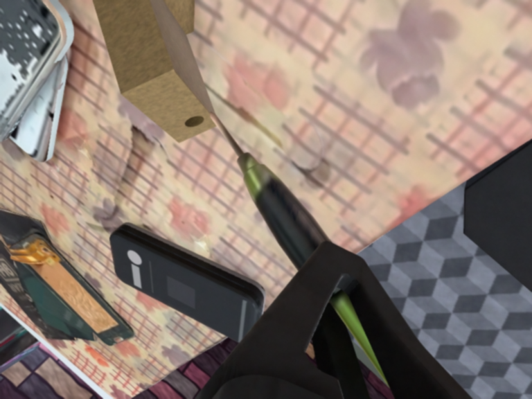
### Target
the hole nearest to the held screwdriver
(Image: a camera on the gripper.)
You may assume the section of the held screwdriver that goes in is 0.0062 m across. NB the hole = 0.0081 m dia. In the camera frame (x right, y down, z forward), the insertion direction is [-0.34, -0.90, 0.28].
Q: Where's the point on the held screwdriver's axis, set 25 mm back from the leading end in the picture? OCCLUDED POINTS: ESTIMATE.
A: [241, 155]
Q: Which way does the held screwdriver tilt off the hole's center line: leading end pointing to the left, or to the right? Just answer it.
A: Left
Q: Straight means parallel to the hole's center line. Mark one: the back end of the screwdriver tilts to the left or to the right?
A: right
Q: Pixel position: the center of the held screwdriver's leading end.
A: [210, 112]
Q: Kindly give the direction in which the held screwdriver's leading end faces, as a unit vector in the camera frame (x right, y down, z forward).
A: [-0.51, -0.72, 0.47]
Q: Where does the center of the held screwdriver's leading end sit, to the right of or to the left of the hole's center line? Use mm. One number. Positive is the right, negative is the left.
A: 7.3
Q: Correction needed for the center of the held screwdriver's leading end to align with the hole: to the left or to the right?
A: Left
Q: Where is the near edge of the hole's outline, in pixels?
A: [192, 117]
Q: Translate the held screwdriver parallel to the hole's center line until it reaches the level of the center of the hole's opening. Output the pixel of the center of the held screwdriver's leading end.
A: [209, 108]
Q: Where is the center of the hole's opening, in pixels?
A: [194, 121]
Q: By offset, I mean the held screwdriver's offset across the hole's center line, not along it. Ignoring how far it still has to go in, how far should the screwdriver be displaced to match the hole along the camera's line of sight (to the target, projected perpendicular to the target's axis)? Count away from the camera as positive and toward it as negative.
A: +6.5 mm
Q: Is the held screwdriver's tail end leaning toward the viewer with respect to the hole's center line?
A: Yes
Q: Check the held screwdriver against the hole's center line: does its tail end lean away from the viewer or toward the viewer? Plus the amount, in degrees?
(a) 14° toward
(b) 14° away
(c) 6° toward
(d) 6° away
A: a
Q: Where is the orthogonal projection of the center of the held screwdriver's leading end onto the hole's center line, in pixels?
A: [195, 125]
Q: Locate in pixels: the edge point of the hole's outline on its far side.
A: [196, 126]
